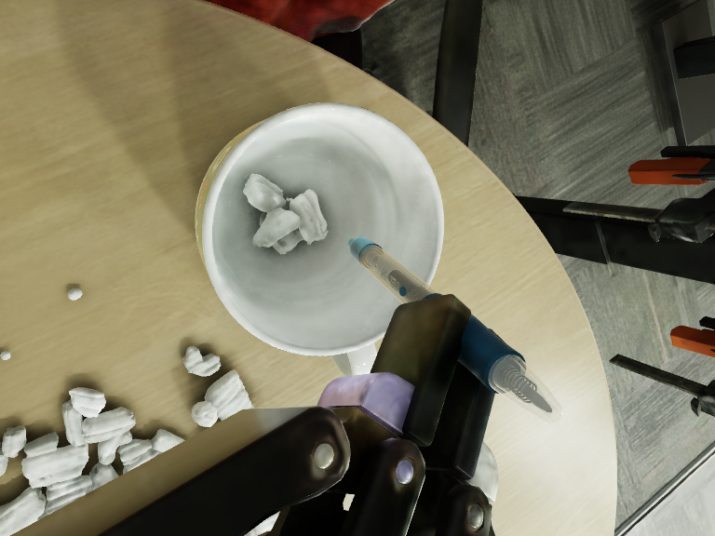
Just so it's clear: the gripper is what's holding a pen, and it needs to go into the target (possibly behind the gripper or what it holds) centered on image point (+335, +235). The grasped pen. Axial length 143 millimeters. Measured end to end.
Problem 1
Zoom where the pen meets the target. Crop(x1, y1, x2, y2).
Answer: crop(110, 40, 530, 460)
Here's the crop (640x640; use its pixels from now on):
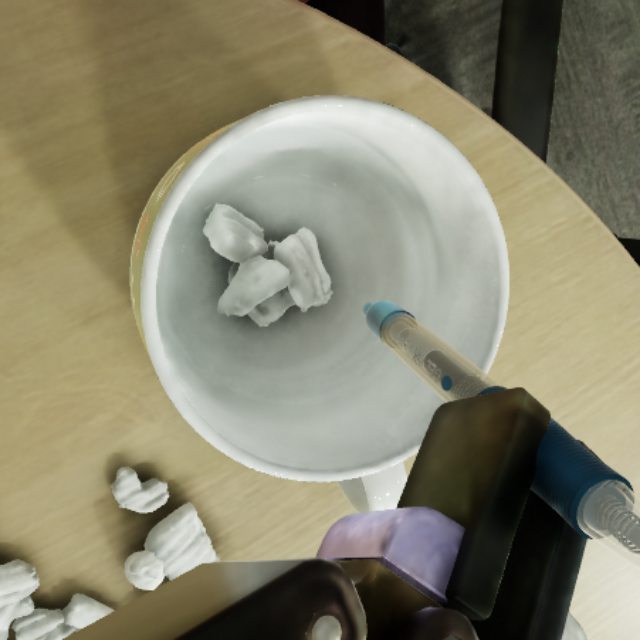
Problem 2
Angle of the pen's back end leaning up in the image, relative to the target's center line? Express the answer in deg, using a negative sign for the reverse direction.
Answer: -7
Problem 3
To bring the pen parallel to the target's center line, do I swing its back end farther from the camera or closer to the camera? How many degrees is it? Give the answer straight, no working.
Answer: 4° farther
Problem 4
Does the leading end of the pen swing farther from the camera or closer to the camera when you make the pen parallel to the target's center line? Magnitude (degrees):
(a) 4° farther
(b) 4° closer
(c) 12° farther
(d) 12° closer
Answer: b
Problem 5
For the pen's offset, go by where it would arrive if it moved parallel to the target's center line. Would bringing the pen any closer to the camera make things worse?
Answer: No
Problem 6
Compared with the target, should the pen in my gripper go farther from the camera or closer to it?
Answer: It should go closer to the camera.
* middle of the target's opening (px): (343, 298)
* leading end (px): (368, 308)
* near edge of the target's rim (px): (166, 229)
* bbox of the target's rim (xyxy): [154, 108, 501, 472]
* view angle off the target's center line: 21°
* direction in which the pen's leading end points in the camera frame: [-0.28, -0.28, 0.92]
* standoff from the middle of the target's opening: 14 mm
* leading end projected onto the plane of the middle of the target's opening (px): (352, 302)
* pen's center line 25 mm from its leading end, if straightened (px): (403, 322)
